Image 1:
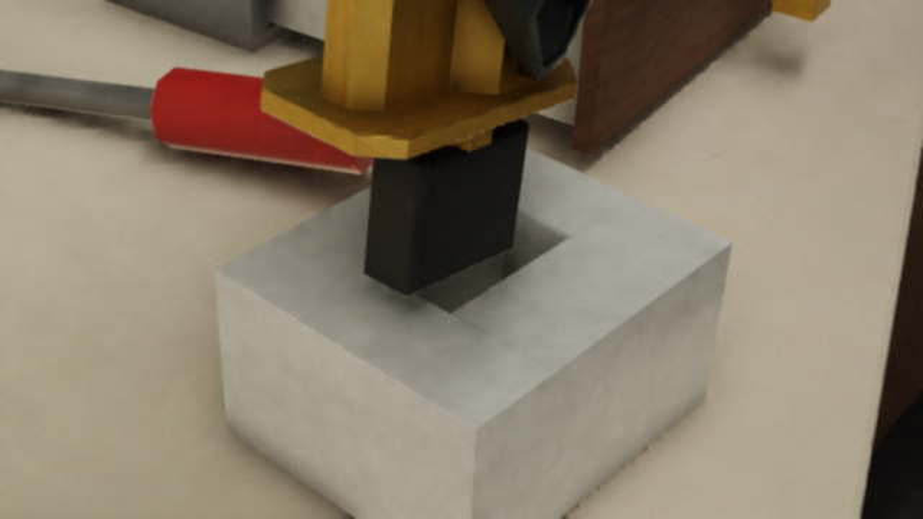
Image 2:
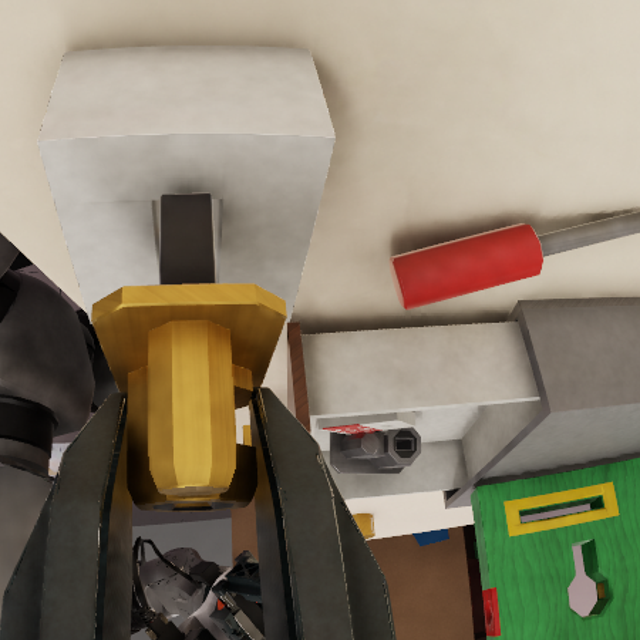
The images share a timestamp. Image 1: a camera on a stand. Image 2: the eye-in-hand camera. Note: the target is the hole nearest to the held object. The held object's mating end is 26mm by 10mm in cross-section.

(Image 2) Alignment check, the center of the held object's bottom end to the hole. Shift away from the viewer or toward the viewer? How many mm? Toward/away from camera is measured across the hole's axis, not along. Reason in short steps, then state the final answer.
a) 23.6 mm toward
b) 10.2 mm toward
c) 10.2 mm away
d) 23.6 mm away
Image 2: leading end at (186, 228), hole at (188, 246)
Image 1: leading end at (439, 263), hole at (479, 254)
Let g be the gap along the axis, d the offset away from image 2's camera, and s the offset to the right in image 2
s ≈ -0.4 mm
In image 2 it looks -3.9 mm out along the axis: 0.77 g + 0.64 d = -3.9
In image 1 it looks -6.3 mm across the axis (right is positive): 0.65 d - 0.76 s = -6.3
Solving: g = 3.4 mm, d = -10.2 mm
Answer: c

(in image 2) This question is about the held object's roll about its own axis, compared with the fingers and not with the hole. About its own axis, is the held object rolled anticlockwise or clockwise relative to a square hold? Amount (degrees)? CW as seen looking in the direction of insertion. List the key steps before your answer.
Across its leading end, its midline runs from (162, 228) to (210, 228)
Square in the fingers, that would run from (162, 229) to (210, 227)
So it's rolled about 1° clockwise
Answer: Clockwise, 1 degree

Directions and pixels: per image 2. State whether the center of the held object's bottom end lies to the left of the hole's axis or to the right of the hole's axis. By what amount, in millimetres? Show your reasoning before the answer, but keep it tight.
Leading end at (186, 228), hole at (188, 246)
Gap along the axis ≈ 3.5 mm
Pushed straight in, it lands at (186, 216)
Its miss has a component of 1.9 px to the left
Scale that way ≈ 4.54 px/mm
Offset = 1.9 / 4.54 = 0.4 mm
Answer: Left, 0.4 mm

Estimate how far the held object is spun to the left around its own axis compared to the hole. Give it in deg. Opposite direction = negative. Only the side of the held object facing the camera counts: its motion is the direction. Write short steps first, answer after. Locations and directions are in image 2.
Across its leading end, its midline runs from (162, 228) to (210, 228)
Matched to the hole, that would run from (162, 229) to (210, 227)
So it's rolled about 1° to the right
Answer: -1

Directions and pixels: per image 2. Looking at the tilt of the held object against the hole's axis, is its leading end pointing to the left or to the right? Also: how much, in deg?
Left, 1 degree

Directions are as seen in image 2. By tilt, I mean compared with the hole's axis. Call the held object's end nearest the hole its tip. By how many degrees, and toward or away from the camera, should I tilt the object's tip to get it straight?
7 degrees, away from the camera.

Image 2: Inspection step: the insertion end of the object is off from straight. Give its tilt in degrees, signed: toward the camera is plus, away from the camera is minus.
7°

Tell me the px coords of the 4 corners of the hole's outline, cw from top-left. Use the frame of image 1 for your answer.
(385, 275), (505, 203), (569, 235), (450, 311)

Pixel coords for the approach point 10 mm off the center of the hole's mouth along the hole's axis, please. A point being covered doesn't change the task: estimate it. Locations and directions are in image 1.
(482, 203)

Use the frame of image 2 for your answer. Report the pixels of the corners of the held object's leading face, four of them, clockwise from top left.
(159, 190), (212, 189), (208, 259), (165, 260)

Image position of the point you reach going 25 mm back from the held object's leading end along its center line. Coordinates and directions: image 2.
(188, 337)

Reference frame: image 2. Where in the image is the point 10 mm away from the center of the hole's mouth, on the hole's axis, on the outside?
(188, 281)

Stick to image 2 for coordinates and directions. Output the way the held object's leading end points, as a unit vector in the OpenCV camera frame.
[-0.03, -0.95, 0.32]

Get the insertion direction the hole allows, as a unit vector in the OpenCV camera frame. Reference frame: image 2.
[-0.01, -0.90, 0.43]

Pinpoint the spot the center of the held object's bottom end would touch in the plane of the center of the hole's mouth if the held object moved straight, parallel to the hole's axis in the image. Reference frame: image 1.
(438, 281)
